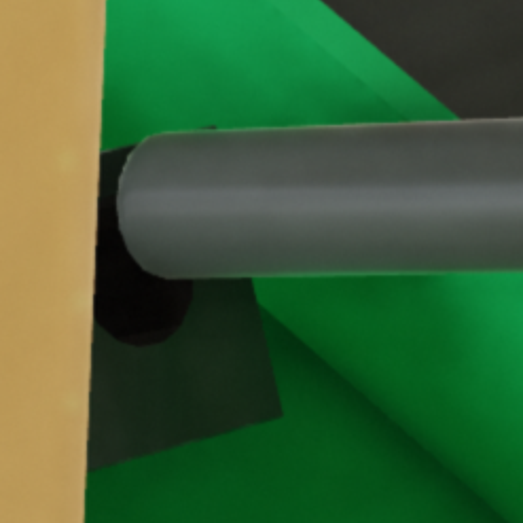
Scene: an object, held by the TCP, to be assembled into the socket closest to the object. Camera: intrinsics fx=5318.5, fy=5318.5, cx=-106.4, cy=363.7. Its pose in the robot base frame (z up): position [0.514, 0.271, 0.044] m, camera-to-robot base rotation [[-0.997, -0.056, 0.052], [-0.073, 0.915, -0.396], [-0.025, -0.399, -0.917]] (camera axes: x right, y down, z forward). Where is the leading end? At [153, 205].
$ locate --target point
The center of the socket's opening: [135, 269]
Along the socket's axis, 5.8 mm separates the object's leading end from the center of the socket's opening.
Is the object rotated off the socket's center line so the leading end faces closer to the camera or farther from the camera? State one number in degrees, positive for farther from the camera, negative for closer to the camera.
-10

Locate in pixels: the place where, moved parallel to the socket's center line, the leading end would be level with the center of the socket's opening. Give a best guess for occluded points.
[117, 213]

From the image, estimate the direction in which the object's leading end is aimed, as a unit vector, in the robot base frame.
[0.81, -0.19, -0.56]

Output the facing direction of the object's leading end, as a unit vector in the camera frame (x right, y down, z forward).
[-0.78, 0.00, 0.63]

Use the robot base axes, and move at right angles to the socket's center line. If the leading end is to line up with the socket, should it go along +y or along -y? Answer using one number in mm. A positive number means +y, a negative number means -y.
5

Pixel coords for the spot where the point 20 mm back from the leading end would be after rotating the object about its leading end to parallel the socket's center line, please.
[279, 177]

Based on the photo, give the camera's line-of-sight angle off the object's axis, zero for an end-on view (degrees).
54

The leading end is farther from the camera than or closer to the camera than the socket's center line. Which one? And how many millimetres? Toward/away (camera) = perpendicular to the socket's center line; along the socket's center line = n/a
1 mm closer

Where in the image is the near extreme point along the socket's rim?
[78, 281]

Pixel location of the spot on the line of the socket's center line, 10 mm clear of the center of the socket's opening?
[197, 256]

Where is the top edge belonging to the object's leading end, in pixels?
[146, 132]

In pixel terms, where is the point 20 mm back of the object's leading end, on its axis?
[305, 201]

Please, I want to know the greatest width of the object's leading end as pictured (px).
146

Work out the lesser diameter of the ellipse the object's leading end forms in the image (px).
85

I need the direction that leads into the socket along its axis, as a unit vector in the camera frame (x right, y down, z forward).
[-0.63, 0.13, 0.76]

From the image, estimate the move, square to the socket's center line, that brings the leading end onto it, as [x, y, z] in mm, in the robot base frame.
[-2.3, 5.2, -3.0]

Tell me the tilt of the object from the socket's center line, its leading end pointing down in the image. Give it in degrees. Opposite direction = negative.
-9

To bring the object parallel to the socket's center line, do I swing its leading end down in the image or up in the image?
down

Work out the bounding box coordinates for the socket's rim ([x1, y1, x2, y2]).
[75, 190, 193, 347]

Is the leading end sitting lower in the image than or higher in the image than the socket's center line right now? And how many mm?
6 mm higher

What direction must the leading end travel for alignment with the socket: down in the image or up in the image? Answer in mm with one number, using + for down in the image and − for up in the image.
6
